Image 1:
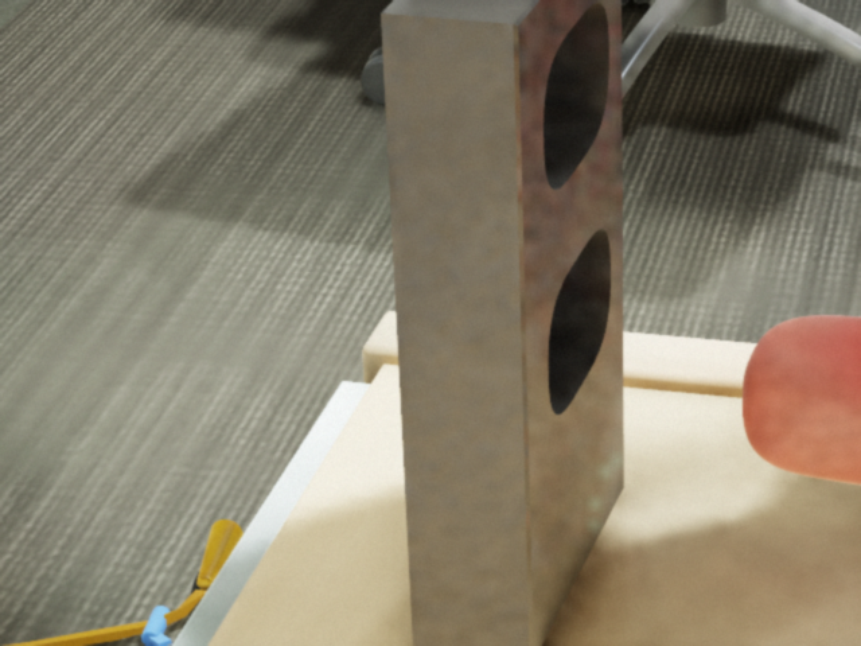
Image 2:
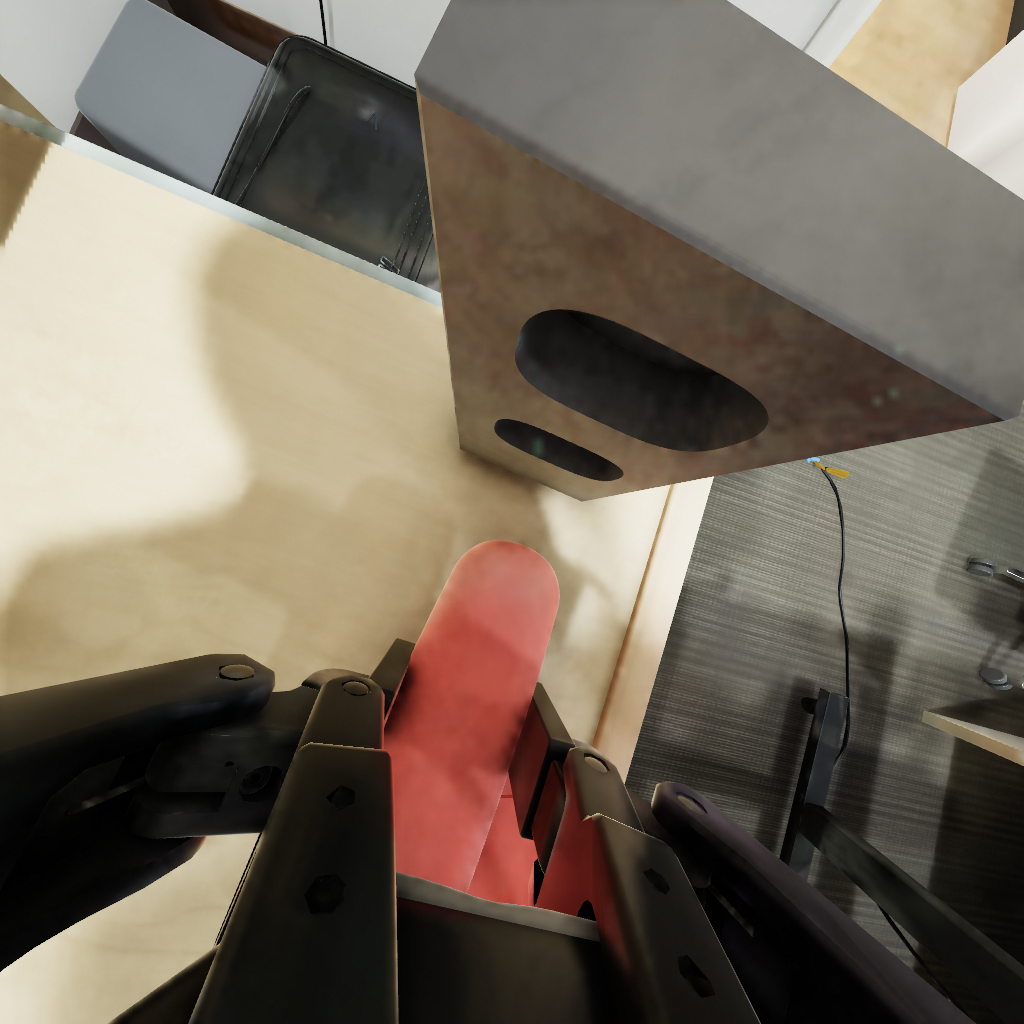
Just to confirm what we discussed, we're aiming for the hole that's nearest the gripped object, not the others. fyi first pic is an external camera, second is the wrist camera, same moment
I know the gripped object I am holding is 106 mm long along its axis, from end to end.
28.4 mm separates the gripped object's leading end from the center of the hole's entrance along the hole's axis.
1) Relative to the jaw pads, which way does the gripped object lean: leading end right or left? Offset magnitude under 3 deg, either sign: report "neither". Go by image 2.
neither
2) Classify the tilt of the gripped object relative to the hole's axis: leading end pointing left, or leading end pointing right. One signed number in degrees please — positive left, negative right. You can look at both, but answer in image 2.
0
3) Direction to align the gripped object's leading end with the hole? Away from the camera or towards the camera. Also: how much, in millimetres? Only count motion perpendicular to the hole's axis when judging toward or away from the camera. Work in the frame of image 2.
towards, 10.3 mm
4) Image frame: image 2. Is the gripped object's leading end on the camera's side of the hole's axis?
no
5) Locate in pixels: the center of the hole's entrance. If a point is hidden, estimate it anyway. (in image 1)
[580, 320]
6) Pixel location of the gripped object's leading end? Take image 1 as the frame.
[745, 385]
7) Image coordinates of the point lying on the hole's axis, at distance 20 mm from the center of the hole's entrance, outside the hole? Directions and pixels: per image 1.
[694, 333]
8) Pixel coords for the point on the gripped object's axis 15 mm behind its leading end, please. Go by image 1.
[833, 395]
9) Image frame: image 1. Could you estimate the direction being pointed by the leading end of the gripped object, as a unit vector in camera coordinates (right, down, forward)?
[-0.95, -0.11, 0.30]
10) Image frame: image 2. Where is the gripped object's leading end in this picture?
[522, 544]
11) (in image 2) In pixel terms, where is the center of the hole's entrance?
[556, 453]
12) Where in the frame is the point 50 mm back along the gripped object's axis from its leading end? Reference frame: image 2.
[462, 699]
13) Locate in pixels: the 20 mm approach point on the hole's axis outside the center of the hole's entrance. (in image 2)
[531, 516]
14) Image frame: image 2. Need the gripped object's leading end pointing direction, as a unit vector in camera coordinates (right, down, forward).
[0.37, -0.93, 0.09]
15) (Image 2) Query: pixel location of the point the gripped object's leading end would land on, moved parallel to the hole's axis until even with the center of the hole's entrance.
[554, 462]
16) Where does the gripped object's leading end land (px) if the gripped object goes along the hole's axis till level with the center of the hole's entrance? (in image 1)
[585, 365]
